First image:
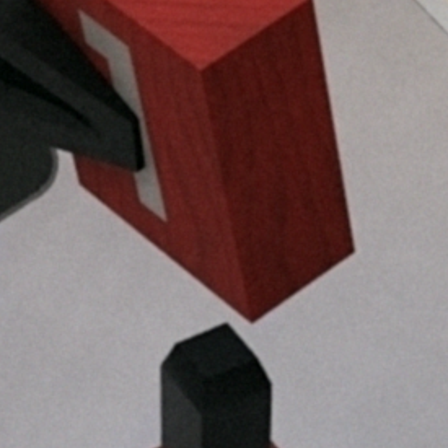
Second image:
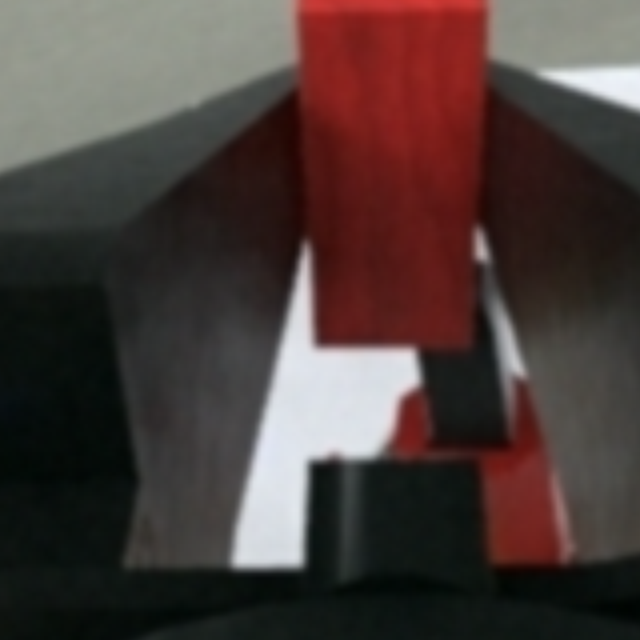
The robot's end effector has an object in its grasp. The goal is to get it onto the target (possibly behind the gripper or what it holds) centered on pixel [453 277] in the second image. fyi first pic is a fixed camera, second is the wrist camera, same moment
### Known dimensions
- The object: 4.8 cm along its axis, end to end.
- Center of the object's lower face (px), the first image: (215, 218)
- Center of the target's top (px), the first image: (215, 350)
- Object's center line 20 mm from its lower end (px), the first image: (194, 116)
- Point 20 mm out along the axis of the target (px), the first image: (216, 248)
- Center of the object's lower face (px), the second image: (390, 240)
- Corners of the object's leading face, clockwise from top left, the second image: (322, 148), (454, 147), (471, 350), (313, 350)
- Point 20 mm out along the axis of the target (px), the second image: (435, 164)
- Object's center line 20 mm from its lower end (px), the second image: (389, 118)
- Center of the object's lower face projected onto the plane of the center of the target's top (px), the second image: (406, 325)
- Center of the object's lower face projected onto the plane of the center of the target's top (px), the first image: (214, 295)
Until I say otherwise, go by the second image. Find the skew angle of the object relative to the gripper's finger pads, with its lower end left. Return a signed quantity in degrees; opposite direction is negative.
1
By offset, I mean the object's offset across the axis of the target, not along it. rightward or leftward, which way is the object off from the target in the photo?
leftward
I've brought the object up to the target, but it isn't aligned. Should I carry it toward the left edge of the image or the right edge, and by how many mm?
The right edge, 8 mm
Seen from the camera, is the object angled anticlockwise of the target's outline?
Yes
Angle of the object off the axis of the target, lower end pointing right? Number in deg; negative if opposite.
-8
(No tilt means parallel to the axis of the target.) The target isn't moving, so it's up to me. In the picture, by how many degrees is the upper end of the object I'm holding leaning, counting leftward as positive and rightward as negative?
-8°
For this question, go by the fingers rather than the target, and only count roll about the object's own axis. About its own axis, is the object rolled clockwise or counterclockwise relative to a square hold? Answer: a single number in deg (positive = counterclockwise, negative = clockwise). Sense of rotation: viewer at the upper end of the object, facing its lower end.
0
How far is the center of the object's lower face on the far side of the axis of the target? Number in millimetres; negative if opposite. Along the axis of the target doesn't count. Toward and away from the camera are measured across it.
-8
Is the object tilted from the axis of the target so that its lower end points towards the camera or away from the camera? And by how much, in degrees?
4 degrees away
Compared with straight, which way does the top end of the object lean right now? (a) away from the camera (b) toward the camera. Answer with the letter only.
b
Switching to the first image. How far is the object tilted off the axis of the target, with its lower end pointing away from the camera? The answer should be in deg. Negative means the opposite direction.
3
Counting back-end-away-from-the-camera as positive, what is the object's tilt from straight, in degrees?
-3 degrees
